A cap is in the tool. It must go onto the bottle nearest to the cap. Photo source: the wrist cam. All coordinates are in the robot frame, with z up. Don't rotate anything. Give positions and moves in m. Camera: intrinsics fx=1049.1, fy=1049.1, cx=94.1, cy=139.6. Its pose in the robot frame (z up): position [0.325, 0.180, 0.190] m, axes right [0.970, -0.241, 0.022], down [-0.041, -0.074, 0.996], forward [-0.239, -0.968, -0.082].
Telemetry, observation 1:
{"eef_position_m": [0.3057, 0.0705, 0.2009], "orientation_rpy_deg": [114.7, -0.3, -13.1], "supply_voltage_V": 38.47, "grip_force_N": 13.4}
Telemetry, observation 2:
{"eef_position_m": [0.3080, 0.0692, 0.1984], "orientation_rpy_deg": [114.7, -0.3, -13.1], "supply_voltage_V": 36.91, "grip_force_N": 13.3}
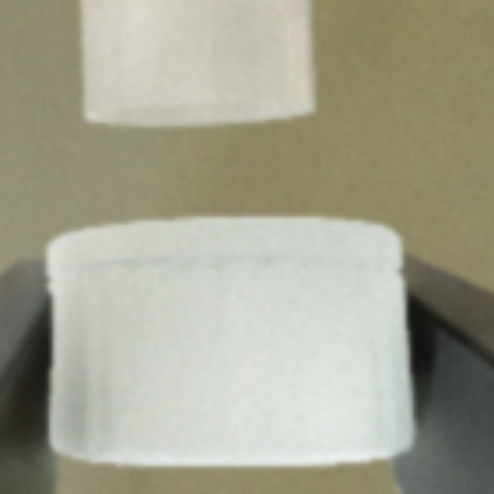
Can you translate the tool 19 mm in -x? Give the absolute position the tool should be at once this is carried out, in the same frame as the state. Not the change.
[0.2890, 0.0692, 0.1984]
